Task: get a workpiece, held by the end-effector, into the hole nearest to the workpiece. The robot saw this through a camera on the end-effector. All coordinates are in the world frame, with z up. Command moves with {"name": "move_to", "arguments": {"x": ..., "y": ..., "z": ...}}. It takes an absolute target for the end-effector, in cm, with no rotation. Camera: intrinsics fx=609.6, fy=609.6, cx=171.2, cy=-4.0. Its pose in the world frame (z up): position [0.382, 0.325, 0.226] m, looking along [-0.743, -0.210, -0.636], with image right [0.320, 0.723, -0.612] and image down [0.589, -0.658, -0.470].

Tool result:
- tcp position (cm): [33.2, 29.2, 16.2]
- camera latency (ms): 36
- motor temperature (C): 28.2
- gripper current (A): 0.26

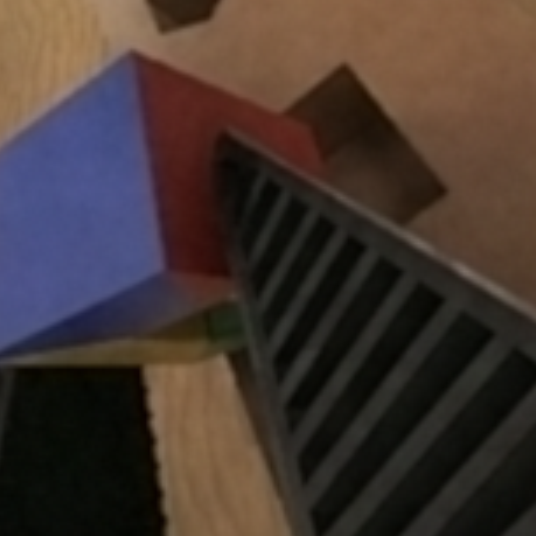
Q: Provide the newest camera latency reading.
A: 36 ms
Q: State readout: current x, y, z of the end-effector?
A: [33.2, 29.2, 16.2]
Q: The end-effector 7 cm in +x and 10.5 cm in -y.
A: {"name": "move_to", "arguments": {"x": 40.2, "y": 18.7, "z": 16.2}}
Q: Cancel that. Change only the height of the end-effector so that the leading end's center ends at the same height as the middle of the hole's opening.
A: {"name": "move_to", "arguments": {"x": 33.2, "y": 29.2, "z": 15.7}}
